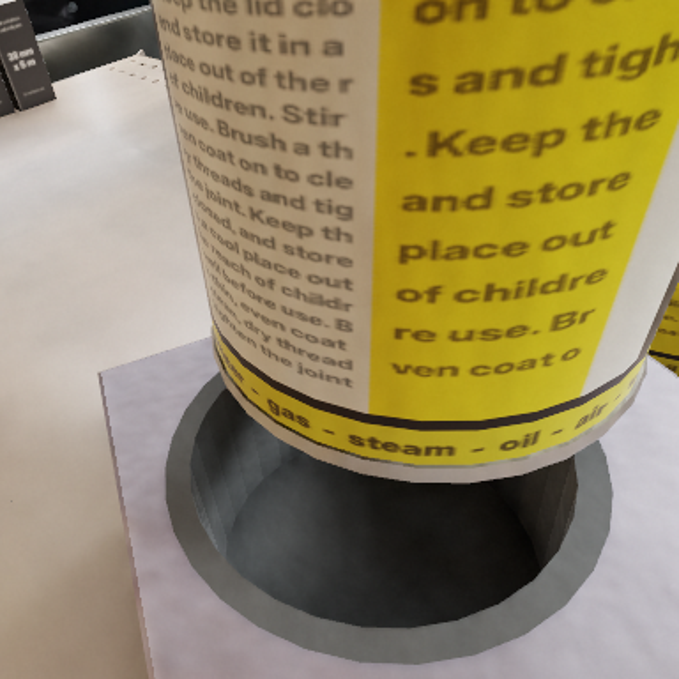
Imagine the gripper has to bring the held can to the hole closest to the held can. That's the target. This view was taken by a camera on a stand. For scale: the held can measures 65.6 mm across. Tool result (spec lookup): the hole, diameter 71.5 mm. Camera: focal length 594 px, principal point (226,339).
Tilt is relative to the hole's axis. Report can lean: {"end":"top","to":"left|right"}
{"end":"top","to":"right"}

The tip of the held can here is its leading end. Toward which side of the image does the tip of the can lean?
Left

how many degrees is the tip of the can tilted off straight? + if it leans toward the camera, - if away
-2°

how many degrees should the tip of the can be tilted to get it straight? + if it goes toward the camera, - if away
+2°

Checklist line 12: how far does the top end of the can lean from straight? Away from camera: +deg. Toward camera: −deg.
-2°

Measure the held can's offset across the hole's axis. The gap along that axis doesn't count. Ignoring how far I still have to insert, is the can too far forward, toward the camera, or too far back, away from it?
It's too far back.

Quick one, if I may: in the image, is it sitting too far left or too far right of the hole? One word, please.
right

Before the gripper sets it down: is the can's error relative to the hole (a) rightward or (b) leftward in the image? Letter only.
a
